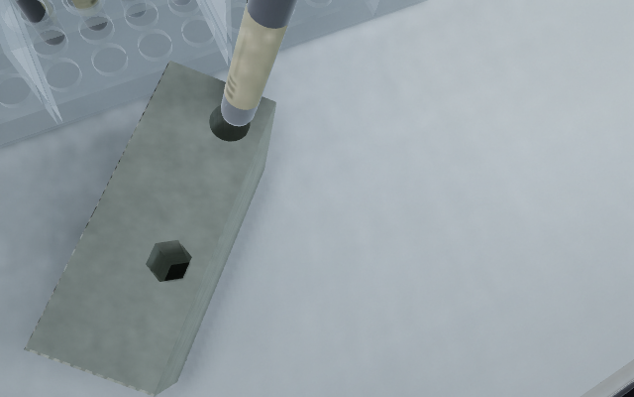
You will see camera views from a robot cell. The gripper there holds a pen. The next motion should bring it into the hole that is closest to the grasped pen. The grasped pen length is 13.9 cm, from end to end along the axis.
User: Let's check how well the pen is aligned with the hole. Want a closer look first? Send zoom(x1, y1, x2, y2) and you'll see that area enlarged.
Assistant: zoom(160, 30, 300, 170)
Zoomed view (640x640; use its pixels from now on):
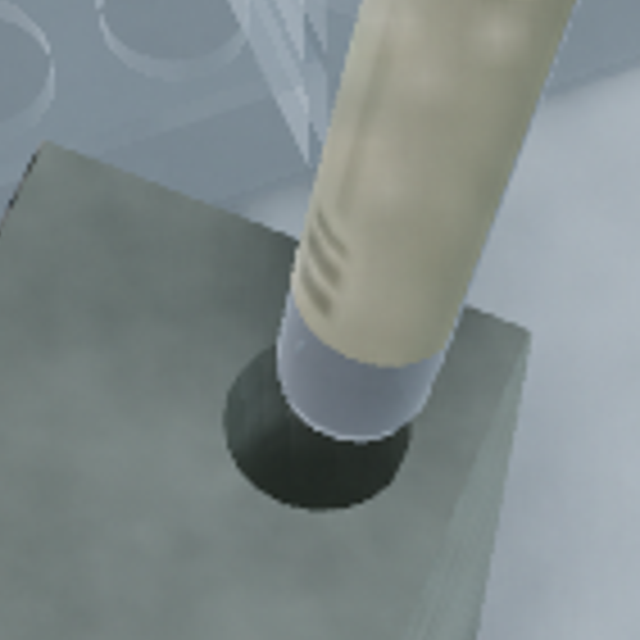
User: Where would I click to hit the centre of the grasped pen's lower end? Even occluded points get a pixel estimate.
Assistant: x=348, y=387
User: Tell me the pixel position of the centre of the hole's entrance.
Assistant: x=320, y=422
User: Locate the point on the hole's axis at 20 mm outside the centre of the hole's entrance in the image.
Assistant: x=318, y=275
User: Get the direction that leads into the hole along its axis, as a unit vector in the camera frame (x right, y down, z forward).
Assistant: [-0.15, 0.27, 0.95]
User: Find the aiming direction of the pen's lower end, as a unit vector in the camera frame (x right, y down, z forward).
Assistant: [-0.29, 0.37, 0.88]
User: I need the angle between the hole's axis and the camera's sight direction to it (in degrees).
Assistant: 23 deg
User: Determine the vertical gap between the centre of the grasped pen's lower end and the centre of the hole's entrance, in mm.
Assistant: 2.1 mm
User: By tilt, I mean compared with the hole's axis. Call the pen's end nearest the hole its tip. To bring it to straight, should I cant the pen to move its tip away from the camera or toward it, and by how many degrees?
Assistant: Tip away from the camera, 7°
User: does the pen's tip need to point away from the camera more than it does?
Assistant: yes
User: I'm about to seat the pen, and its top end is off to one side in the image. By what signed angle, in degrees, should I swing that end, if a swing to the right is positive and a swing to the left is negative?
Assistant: -9°
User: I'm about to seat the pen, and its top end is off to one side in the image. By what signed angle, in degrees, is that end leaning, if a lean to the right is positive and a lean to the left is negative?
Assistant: 9°
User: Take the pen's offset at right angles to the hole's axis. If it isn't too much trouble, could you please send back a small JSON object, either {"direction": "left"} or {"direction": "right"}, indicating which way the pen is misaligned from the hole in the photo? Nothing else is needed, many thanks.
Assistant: {"direction": "right"}
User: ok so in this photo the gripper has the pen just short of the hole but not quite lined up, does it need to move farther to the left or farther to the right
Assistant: farther to the left
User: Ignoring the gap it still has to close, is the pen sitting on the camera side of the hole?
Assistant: No
